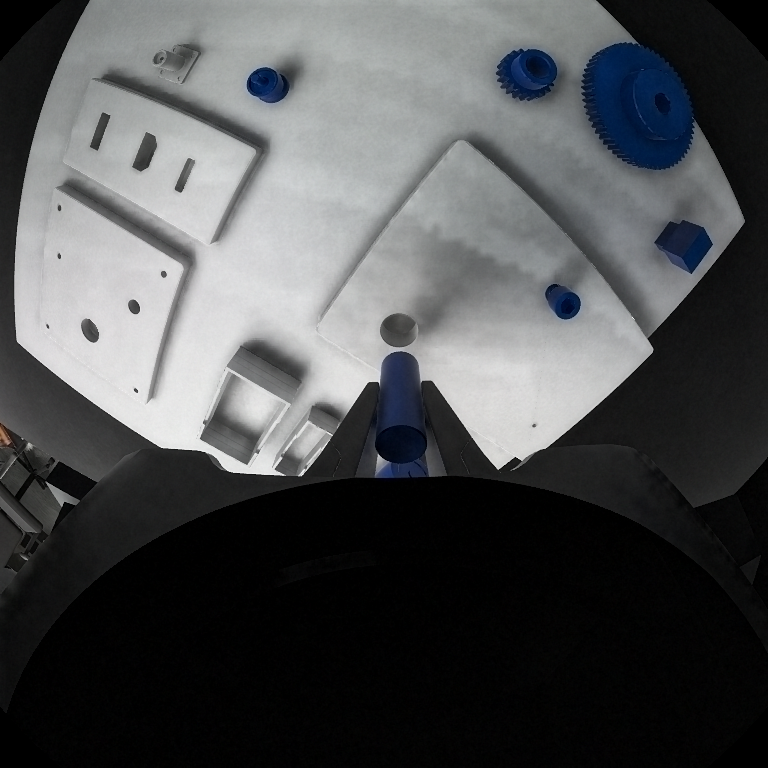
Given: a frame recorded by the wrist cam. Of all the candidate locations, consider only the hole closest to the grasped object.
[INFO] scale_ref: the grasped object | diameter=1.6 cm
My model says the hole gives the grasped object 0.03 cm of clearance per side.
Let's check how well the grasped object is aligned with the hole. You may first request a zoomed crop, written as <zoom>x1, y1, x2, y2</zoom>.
<zoom>260, 250, 480, 470</zoom>
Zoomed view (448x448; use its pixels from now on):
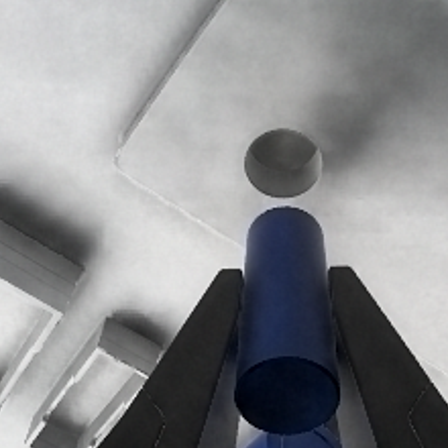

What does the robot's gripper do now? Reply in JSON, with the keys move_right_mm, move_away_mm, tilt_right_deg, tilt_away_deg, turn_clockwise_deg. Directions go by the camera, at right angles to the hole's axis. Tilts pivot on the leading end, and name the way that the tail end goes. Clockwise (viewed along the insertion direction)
{"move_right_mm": -0.3, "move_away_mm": -9.8, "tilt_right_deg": 0, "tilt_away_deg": 3, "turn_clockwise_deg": 0}
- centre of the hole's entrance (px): (283,164)
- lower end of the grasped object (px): (285,239)
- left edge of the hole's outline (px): (244,164)
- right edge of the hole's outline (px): (321,164)
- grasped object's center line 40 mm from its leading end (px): (286,362)
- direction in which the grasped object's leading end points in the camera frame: [0.03, -0.53, 0.85]
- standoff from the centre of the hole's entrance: 0.0154 m
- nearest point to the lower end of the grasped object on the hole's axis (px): (283,198)
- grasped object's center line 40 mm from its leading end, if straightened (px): (285,371)
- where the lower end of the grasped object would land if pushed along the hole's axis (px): (285,203)
